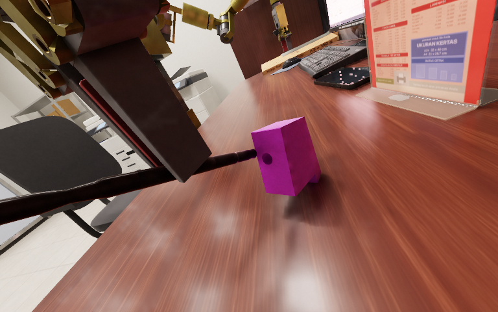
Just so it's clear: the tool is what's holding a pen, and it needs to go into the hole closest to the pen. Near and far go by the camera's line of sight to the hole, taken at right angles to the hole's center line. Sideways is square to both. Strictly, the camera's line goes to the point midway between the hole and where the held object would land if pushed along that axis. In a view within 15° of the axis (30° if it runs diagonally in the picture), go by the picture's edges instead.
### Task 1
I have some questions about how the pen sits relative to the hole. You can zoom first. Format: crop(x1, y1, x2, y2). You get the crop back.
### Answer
crop(210, 80, 310, 180)
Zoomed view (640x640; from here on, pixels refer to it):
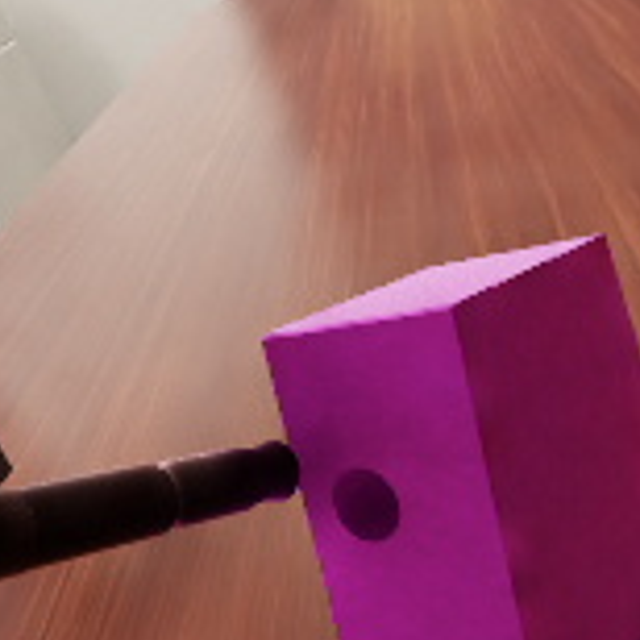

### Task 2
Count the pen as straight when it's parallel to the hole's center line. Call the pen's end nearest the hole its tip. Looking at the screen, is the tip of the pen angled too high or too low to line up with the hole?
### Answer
Too low

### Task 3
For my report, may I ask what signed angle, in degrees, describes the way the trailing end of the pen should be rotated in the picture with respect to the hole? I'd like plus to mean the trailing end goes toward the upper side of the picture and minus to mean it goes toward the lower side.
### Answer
-10°

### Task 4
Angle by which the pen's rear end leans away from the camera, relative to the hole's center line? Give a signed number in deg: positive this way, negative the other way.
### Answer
-5

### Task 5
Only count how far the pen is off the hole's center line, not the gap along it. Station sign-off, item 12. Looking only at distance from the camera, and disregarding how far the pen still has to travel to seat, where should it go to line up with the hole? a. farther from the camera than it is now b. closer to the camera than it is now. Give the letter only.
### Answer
b
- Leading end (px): (279, 469)
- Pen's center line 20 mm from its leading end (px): (174, 494)
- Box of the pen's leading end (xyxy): [255, 439, 304, 500]
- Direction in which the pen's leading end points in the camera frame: [0.64, -0.16, 0.75]
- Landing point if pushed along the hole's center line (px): (295, 461)
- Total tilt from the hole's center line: 11°
